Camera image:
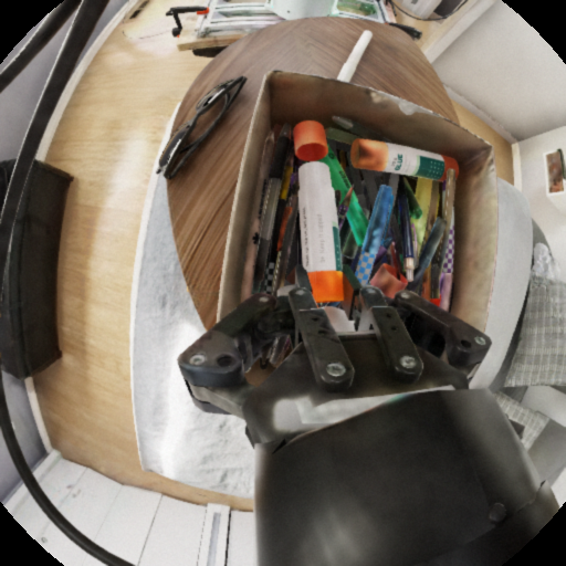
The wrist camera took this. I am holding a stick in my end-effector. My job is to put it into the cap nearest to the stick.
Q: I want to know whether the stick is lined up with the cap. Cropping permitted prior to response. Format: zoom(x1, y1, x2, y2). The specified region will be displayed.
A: zoom(210, 130, 370, 290)
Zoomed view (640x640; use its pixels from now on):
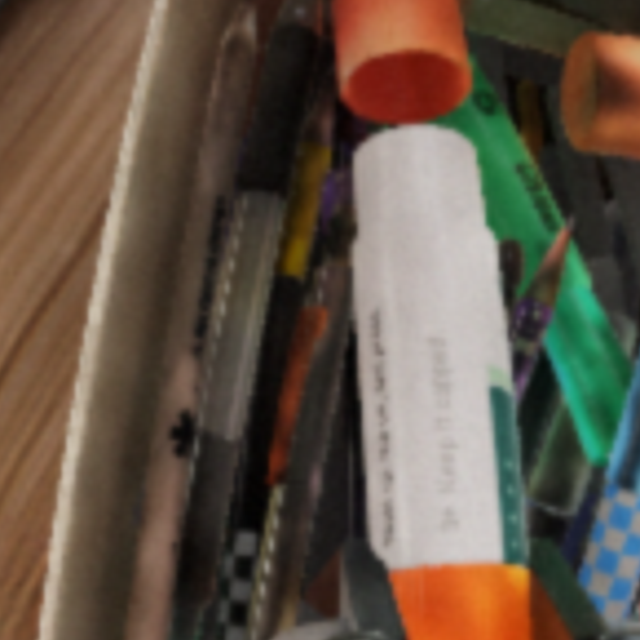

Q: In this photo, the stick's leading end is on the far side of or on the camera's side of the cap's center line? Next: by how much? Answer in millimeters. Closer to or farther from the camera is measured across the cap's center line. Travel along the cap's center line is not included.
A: 0.2 mm to the camera's side

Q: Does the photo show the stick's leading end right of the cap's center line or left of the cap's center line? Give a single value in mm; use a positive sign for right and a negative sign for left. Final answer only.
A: -0.2

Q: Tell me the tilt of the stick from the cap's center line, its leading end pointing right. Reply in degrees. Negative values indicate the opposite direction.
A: 1

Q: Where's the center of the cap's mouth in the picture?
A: (405, 87)

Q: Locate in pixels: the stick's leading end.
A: (414, 159)

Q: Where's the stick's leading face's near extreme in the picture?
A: (410, 125)

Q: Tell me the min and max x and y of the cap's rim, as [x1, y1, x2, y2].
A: [345, 50, 466, 122]

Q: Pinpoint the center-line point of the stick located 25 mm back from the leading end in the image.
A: (426, 275)

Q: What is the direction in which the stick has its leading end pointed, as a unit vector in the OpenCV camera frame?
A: [-0.04, -0.99, 0.12]

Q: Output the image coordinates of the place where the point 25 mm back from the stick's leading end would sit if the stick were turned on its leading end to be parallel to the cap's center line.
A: (427, 274)

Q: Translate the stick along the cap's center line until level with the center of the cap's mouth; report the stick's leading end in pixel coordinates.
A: (405, 87)
